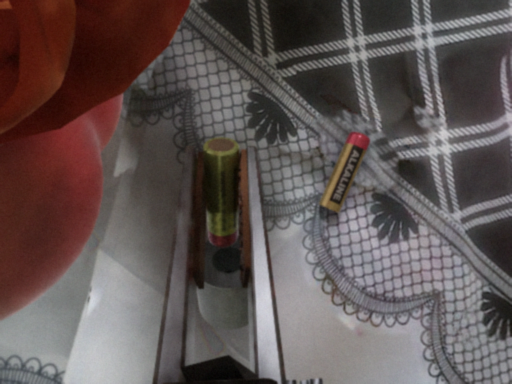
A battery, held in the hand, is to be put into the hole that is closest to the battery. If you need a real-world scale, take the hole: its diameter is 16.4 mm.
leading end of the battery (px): x=223, y=240
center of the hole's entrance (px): x=228, y=259
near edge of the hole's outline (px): x=229, y=272
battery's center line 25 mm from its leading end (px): x=222, y=197
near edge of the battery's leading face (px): x=223, y=249
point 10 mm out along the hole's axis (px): x=227, y=245
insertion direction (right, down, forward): [-0.02, 0.79, 0.61]
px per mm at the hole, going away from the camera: 1.6
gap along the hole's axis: 14.7 mm
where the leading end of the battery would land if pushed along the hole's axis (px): x=224, y=261

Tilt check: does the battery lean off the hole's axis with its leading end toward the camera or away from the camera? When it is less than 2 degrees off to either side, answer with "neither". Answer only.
neither

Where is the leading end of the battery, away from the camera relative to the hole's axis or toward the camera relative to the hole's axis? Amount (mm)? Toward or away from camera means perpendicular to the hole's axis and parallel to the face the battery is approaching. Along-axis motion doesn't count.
1.0 mm toward

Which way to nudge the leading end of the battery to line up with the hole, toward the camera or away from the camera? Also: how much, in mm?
1.0 mm away

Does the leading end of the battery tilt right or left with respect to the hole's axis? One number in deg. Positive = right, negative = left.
-1

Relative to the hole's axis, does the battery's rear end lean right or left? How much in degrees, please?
1 degree right
